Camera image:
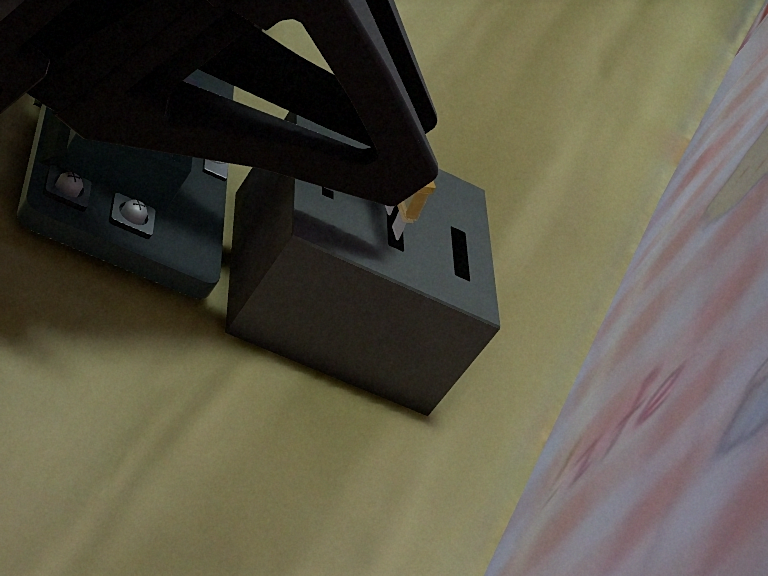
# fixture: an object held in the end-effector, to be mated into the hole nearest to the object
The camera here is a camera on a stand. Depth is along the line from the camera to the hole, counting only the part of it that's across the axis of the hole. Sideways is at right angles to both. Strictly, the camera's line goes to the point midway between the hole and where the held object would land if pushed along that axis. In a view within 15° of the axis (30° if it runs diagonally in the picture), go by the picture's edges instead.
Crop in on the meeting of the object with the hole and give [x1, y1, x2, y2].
[340, 150, 460, 270]
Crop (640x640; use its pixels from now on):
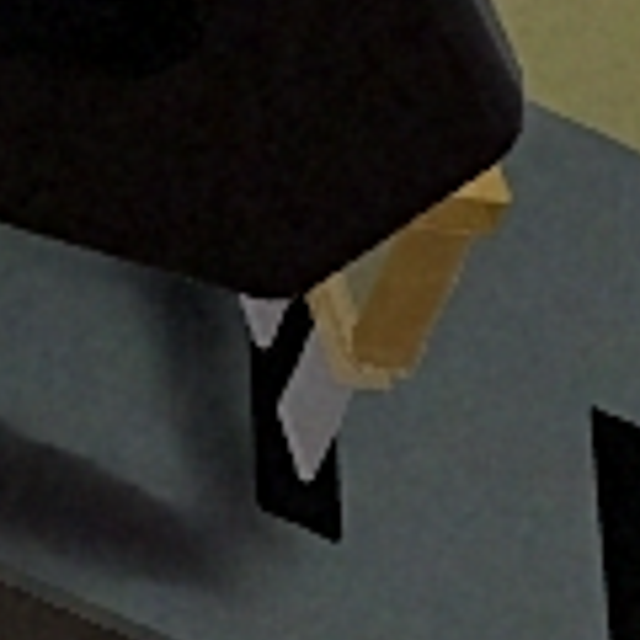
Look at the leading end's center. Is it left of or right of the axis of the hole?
Left
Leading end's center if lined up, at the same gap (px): [312, 367]
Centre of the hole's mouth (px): [293, 393]
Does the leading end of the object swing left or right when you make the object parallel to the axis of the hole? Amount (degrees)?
Left, 10°
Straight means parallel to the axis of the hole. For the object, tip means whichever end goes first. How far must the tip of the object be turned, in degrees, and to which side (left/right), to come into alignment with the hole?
10 degrees, left
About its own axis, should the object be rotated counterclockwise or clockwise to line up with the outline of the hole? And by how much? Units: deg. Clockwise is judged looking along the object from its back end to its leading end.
Clockwise, 11°
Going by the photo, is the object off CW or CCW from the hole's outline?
It's off 11° CCW.
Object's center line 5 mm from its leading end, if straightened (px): [330, 299]
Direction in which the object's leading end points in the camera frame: [-0.34, 0.73, 0.59]
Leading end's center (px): [272, 378]
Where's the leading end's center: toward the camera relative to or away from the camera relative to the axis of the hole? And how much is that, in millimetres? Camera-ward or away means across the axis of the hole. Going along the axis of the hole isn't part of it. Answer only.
Toward, 2.9 mm
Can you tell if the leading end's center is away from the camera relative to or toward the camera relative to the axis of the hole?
Toward
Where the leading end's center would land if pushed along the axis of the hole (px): [253, 405]
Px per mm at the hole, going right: 22.6
